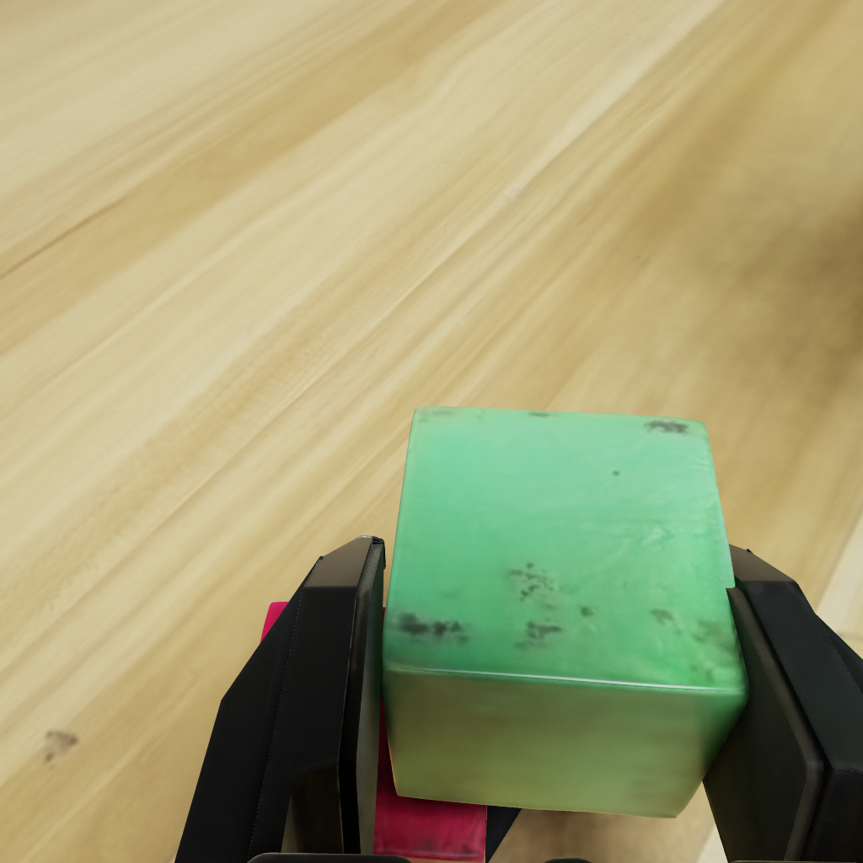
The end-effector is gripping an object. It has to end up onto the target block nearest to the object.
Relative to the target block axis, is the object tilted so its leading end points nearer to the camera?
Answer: yes
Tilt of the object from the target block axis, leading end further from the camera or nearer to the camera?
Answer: nearer
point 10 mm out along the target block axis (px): [361, 692]
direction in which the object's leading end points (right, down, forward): [0.02, 0.68, 0.74]
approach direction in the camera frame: [0.00, 0.62, 0.78]
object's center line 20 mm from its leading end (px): [547, 609]
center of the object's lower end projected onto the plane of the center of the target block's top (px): [531, 696]
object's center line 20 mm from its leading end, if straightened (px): [551, 618]
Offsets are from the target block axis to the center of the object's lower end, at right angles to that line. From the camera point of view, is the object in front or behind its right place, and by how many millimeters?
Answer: Behind, 4.8 mm
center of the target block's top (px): [366, 716]
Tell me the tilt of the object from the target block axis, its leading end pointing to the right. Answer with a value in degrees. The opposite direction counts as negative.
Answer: +1
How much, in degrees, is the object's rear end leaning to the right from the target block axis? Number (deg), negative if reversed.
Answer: -1
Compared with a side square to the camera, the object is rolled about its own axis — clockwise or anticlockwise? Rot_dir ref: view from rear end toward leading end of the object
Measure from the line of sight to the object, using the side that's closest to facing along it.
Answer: anticlockwise
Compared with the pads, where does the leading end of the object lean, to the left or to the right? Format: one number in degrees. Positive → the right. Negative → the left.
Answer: -1
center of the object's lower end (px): [536, 676]
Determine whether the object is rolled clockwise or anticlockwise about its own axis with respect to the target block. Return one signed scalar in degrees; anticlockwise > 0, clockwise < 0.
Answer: -1
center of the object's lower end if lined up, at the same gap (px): [362, 697]
